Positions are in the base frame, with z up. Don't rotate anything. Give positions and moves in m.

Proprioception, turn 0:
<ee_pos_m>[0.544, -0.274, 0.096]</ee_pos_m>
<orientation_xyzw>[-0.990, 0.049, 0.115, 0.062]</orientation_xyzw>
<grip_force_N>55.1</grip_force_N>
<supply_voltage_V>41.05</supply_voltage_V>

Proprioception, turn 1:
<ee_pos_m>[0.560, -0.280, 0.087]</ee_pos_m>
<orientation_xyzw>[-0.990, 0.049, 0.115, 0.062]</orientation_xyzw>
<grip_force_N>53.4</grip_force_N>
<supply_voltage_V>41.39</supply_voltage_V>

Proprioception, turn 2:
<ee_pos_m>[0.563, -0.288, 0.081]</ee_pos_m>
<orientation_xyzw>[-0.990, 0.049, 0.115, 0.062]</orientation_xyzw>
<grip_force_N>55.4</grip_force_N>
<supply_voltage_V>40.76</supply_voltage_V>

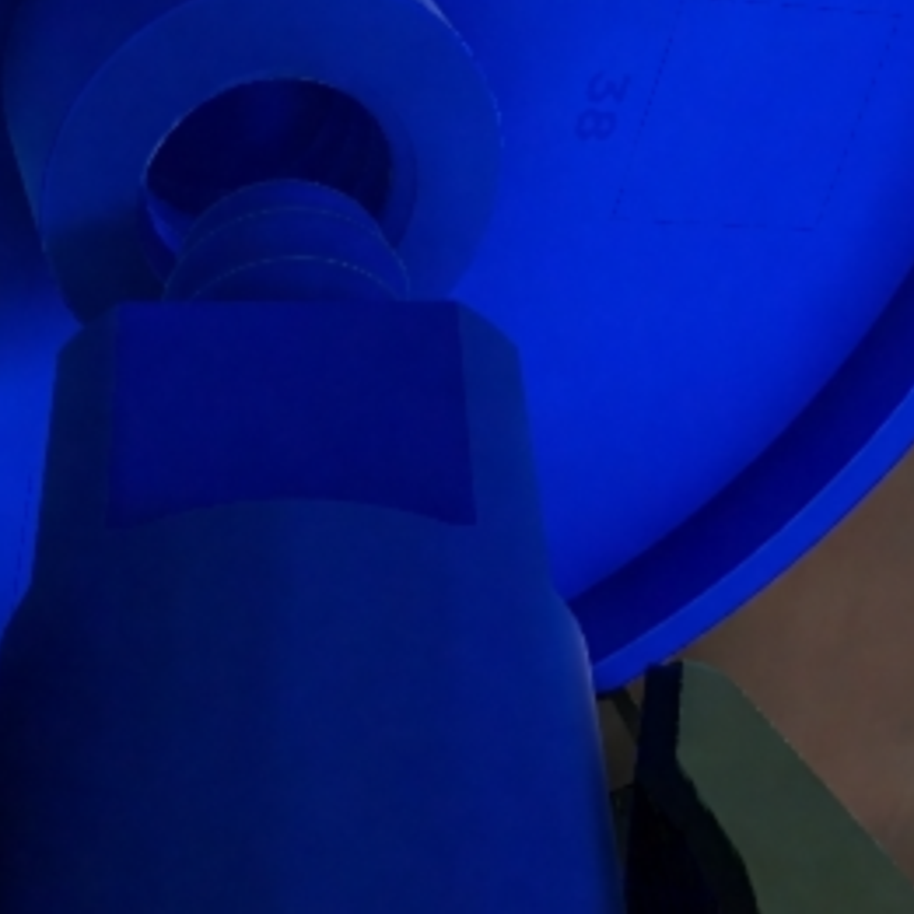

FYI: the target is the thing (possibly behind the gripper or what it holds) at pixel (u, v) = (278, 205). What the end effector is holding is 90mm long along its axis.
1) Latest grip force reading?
55.4 N
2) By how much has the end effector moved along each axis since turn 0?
[0.019, -0.014, -0.015]
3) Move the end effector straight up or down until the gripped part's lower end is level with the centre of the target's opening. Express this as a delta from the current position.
[0.000, 0.000, -0.004]
